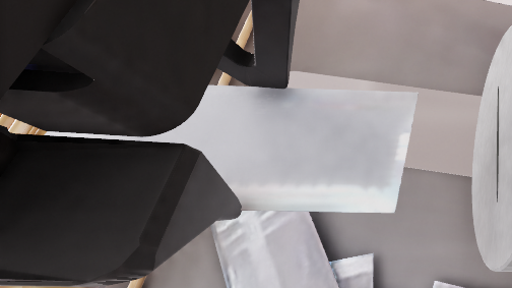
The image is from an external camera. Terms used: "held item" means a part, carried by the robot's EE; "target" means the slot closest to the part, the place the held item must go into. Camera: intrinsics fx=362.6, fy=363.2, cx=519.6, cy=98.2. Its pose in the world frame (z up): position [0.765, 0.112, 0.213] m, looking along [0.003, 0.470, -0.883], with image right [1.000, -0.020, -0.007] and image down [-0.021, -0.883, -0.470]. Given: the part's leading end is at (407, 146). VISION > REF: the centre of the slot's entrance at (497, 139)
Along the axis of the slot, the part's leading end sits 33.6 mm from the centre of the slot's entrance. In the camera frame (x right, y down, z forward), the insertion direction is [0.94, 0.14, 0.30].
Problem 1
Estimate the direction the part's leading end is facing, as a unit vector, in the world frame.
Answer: [1.00, -0.02, -0.07]
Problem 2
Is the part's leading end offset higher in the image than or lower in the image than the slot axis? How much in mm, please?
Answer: 6.0 mm lower
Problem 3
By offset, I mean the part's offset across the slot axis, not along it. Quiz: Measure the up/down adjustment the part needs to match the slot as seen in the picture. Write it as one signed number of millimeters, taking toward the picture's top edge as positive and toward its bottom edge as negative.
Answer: +6.0 mm
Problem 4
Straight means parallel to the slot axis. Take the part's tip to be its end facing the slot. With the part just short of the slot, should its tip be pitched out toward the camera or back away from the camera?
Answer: Back away from the camera
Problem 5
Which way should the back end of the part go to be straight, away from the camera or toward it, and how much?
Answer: Toward the camera, 15 degrees.
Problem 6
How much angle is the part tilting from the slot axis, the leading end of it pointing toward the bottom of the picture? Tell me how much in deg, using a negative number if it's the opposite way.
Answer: -4
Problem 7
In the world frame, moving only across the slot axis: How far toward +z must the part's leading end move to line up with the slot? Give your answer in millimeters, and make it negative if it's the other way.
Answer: 0.3
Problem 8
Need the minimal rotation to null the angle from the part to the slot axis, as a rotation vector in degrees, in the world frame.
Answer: [0, 15, 1]
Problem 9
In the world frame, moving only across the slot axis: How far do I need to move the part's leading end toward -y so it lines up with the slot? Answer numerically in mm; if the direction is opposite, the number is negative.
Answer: -6.3
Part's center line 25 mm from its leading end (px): (337, 144)
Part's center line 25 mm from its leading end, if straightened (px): (331, 139)
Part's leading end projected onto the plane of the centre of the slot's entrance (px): (497, 154)
